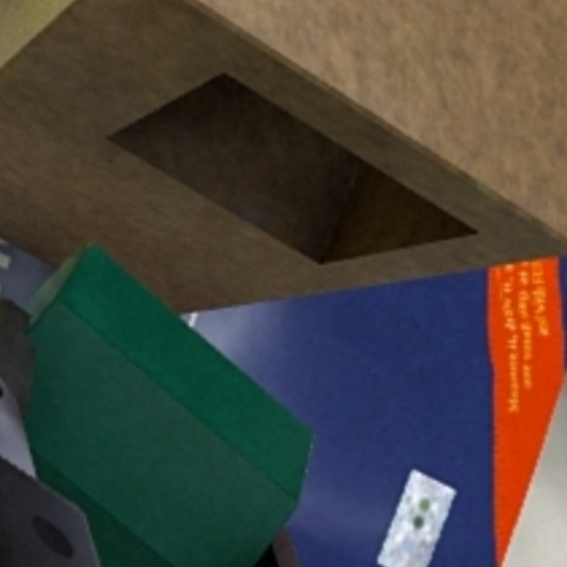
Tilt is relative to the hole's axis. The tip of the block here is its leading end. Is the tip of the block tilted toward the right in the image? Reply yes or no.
yes
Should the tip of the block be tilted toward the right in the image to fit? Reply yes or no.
no
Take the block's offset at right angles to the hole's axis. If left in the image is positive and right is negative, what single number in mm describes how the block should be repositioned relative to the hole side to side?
-2.7 mm
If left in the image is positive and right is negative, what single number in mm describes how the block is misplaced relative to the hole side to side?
+2.7 mm
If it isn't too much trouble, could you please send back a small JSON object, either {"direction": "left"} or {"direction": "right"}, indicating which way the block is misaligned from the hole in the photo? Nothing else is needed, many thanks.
{"direction": "left"}
